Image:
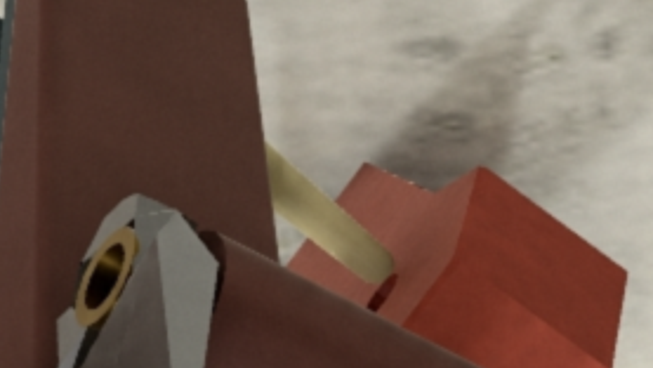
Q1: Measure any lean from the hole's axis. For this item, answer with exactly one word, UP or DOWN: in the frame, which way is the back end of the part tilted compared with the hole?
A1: UP

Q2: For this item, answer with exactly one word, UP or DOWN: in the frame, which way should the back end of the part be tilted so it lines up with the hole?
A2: DOWN

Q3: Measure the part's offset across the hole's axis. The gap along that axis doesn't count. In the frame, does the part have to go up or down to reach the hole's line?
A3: It has to go down in the frame.

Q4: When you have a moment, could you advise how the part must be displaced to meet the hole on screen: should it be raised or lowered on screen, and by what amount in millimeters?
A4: Lowered, 2 mm

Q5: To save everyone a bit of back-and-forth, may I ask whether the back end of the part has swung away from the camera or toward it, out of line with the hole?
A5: Toward

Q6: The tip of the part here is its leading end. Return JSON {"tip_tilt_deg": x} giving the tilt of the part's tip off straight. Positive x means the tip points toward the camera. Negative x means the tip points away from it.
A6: {"tip_tilt_deg": -6}

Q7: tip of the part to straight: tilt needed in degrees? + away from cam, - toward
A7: -6°
